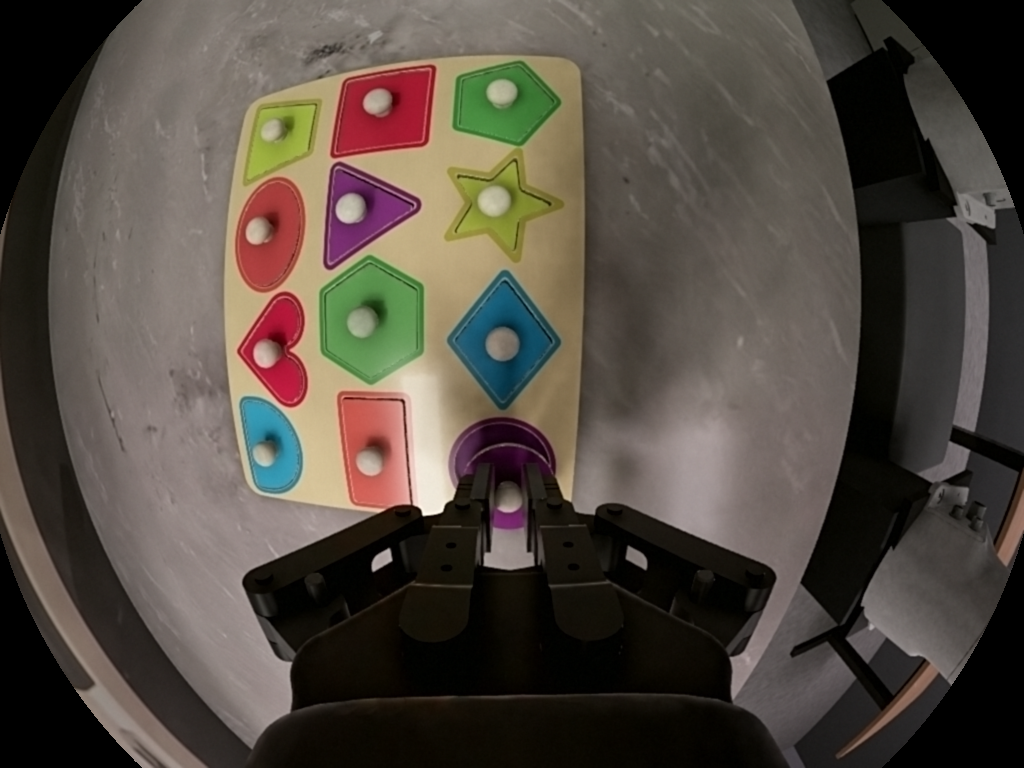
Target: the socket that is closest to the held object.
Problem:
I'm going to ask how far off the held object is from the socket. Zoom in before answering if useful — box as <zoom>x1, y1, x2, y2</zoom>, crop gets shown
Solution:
<zoom>410, 380, 600, 570</zoom>
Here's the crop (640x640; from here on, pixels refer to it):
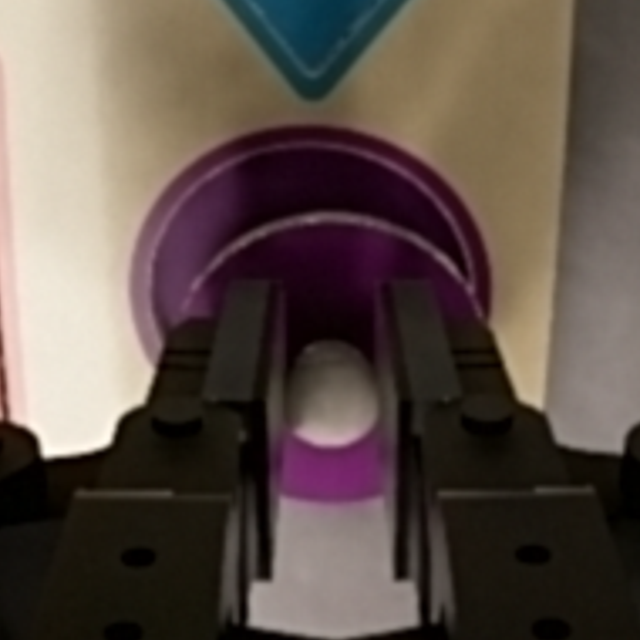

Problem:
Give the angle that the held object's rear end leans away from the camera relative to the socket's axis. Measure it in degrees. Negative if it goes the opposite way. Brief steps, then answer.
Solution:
If it were straight, the held object would be seen about 27° from end-on
It's seen about 25° from end-on
Its rear end leans 27 - 25 = 2° nearer to the camera, so its leading end points further from the camera
Answer: -2

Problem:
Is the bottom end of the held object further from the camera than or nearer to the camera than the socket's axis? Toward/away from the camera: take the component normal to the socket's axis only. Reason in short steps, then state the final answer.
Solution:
Leading end at (331, 359), socket at (310, 299)
Gap along the axis ≈ 2.2 mm
Pushed straight in, it lands at (331, 352)
Its miss has a component of 52.1 px further from the camera
Scale that way ≈ 6.6 px/mm
Offset = 52.1 / 6.6 = 7.9 mm
Answer: Further

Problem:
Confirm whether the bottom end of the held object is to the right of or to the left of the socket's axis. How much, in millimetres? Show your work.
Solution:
Leading end at (331, 359), socket at (310, 299)
Gap along the axis ≈ 2.2 mm
Pushed straight in, it lands at (331, 352)
Its miss has a component of 23.8 px to the right
Scale that way ≈ 7.41 px/mm
Offset = 23.8 / 7.41 = 3.2 mm
Answer: 3.2 mm right

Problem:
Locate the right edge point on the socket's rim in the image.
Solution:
(471, 305)

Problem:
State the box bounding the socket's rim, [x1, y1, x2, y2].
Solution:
[152, 149, 471, 437]

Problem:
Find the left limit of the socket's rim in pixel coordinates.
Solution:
(148, 289)

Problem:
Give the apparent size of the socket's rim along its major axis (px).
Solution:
318

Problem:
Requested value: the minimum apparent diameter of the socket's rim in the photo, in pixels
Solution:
286

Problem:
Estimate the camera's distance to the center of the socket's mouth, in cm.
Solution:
16.7 cm

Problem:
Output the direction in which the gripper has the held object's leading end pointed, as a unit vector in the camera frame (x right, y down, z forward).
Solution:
[0.00, -0.16, 0.99]

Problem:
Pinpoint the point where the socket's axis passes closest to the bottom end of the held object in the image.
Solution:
(309, 306)
